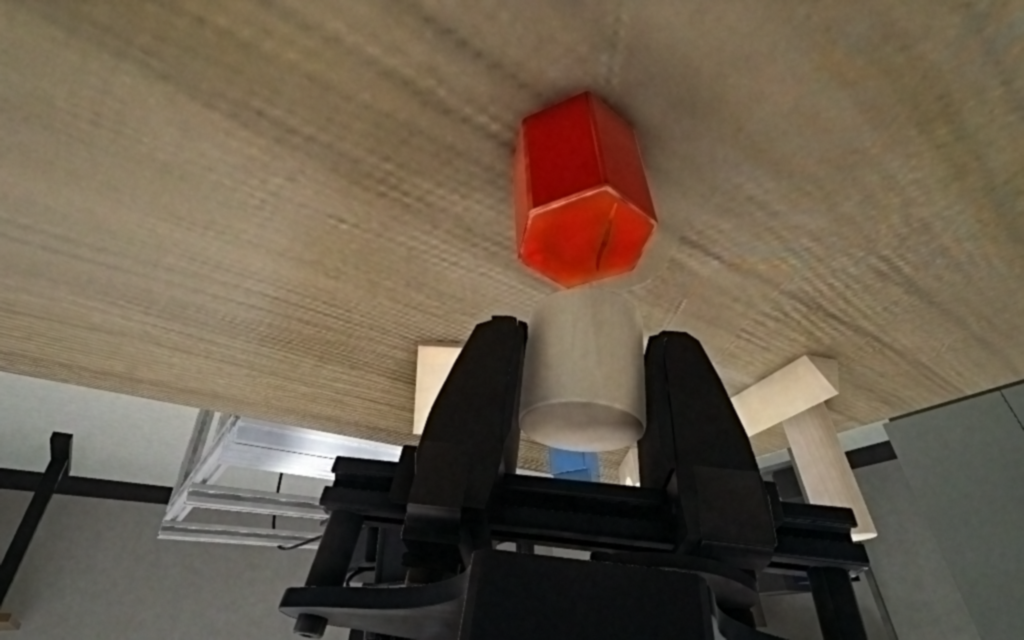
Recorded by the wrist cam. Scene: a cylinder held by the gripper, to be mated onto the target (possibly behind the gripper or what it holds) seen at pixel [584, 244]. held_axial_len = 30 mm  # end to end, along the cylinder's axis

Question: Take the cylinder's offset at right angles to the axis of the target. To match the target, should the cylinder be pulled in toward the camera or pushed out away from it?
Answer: Pulled in
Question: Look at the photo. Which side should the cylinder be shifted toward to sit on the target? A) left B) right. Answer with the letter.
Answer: B
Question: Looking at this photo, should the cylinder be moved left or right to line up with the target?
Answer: It should be moved right.
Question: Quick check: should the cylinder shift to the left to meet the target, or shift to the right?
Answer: It should shift to the right.
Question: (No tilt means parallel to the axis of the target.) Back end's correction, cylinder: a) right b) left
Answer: a
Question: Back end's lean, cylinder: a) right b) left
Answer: b
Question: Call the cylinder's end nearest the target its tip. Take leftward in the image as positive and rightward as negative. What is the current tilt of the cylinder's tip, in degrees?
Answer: -8°
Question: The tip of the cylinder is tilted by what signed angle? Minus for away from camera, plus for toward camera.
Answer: -3°
